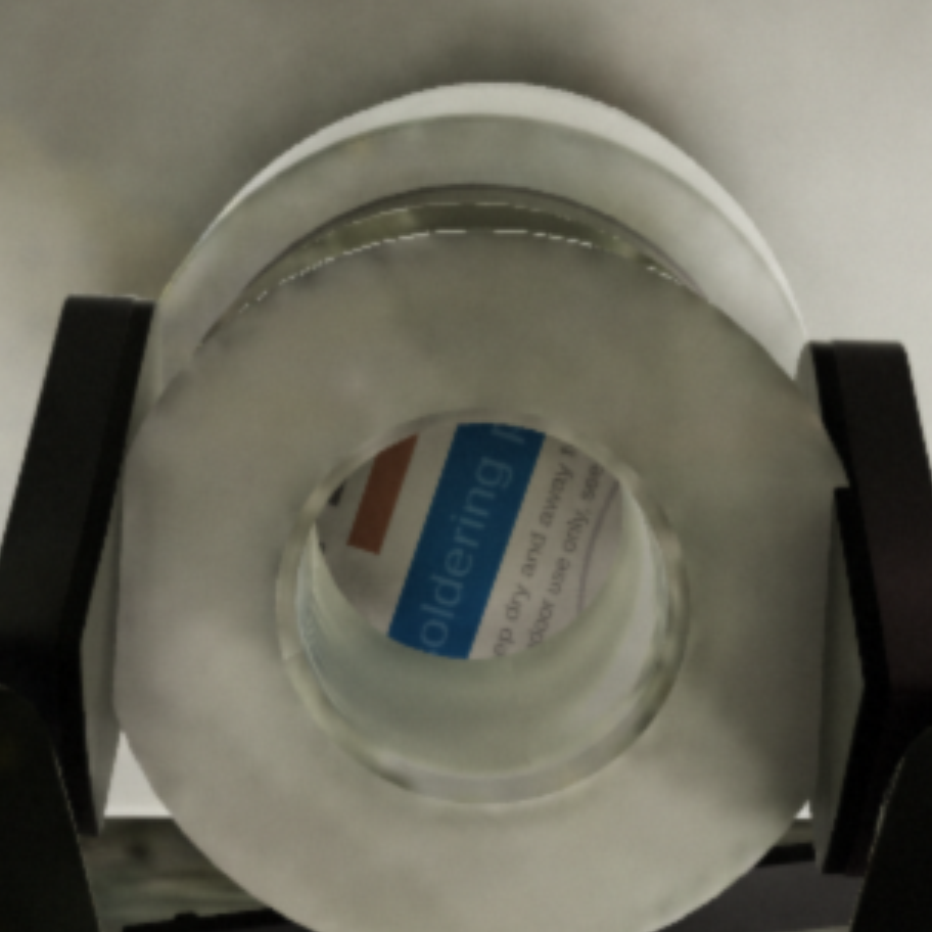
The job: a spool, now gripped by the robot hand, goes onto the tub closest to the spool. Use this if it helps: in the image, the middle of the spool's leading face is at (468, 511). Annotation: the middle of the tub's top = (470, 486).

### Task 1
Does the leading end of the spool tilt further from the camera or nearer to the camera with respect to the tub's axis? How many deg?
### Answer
8° further
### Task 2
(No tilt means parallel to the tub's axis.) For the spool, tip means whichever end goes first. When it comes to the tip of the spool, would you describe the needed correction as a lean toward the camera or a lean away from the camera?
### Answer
Toward
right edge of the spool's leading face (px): (785, 494)
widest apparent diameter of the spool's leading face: 632 px
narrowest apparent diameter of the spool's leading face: 606 px
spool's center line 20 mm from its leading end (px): (472, 552)
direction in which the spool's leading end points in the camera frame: [0.00, -0.10, 0.99]
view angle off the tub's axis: 16°
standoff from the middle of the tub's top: 7.7 mm
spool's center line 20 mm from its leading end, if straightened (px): (473, 588)
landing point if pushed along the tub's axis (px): (467, 485)
